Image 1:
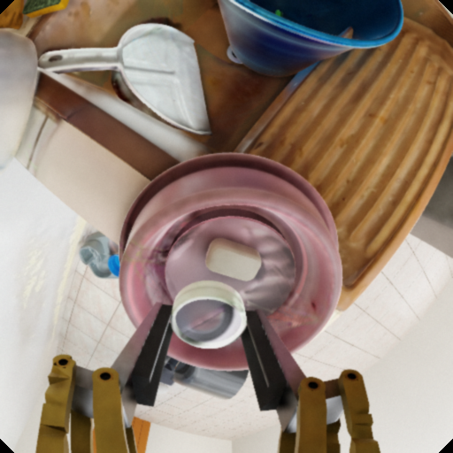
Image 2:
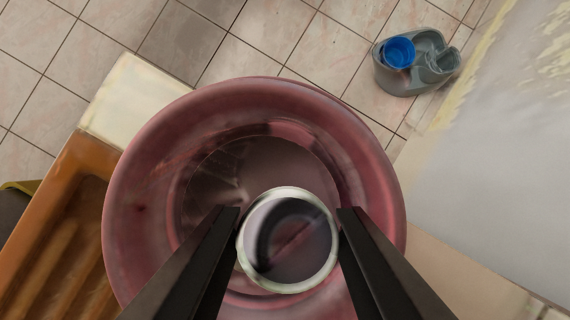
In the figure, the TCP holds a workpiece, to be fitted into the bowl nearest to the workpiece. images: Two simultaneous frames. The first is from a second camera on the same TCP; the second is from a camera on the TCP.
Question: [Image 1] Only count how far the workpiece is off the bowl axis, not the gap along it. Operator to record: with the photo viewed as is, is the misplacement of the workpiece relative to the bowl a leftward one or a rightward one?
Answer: Leftward
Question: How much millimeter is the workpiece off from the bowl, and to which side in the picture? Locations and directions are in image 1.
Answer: 16.6 mm to the left
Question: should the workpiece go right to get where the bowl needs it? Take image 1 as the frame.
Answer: yes
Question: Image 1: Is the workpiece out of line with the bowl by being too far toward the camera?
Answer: Yes
